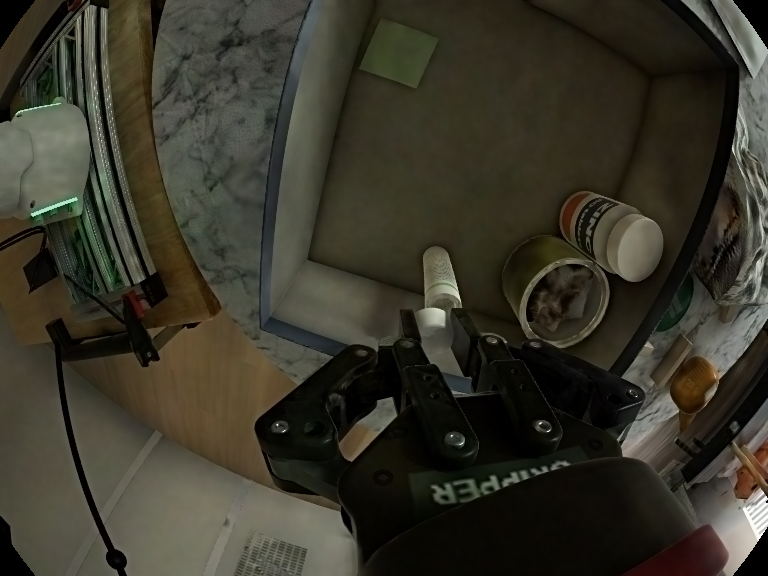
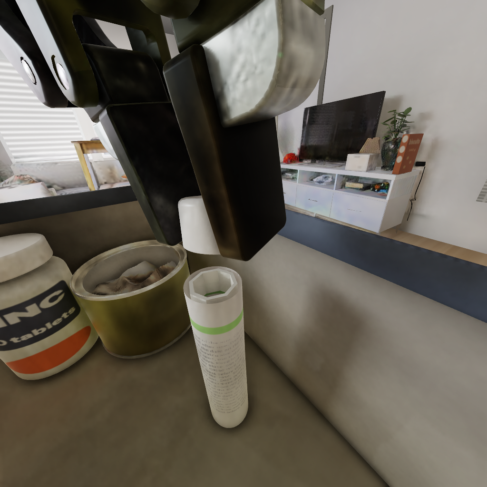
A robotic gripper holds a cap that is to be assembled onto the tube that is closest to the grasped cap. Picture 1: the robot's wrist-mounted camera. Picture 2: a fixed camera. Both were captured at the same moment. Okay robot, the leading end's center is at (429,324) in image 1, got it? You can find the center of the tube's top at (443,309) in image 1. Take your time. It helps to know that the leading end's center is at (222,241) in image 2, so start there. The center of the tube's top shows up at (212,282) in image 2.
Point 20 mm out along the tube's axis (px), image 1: (446,326)
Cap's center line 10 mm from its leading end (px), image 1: (432,336)
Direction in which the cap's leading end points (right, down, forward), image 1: [-0.01, -0.56, 0.83]
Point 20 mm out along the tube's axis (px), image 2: (206,237)
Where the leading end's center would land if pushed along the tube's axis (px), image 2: (228,295)
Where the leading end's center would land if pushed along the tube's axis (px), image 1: (428,305)

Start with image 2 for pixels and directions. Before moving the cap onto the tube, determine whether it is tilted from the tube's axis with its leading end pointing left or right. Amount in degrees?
Left, 2°

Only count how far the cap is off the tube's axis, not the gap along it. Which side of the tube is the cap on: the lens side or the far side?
the lens side

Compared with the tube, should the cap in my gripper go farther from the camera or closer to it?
It should go farther from the camera.

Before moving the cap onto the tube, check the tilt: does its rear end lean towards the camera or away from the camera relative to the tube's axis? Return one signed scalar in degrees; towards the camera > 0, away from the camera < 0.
-10

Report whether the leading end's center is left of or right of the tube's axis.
Right

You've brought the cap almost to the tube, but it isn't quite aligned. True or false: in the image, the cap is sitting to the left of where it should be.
False
